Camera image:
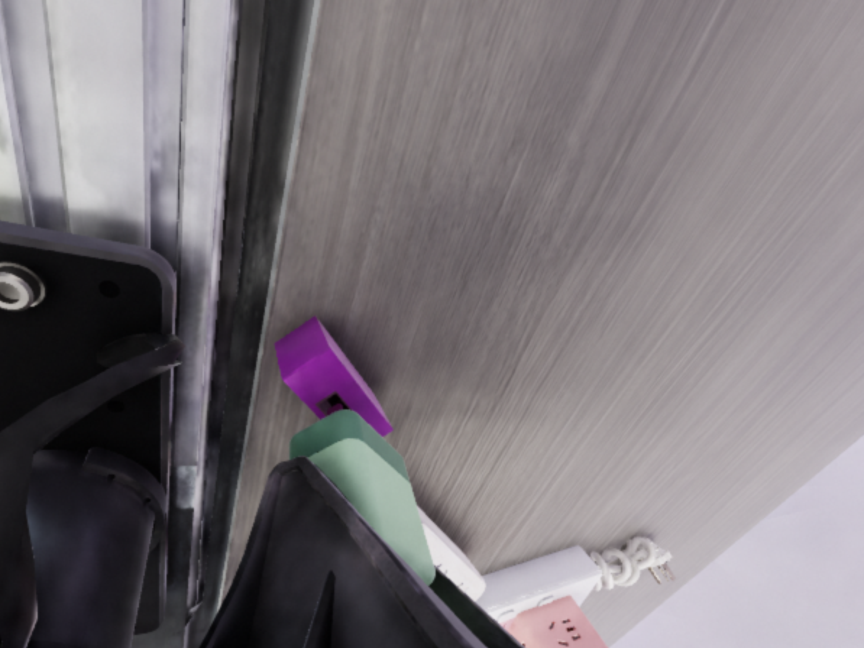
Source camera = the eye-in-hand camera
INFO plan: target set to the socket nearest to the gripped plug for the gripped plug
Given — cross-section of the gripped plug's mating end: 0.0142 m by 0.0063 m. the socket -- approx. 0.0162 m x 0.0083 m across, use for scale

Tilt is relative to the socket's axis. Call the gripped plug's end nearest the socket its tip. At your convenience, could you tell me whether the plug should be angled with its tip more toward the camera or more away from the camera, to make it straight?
Away
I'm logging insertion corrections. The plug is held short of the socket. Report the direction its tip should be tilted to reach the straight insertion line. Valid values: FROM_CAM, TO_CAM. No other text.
FROM_CAM
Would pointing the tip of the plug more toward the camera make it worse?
Yes
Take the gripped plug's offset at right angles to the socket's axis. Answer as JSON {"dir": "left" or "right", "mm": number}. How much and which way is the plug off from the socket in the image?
{"dir": "right", "mm": 1.6}
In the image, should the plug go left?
Yes
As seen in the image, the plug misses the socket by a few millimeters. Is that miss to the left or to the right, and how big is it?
To the right, 1.6 mm
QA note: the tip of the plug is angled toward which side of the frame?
Right
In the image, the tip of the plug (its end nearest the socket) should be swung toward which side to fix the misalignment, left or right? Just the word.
left
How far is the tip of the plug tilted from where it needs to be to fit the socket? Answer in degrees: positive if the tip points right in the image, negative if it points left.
+9°
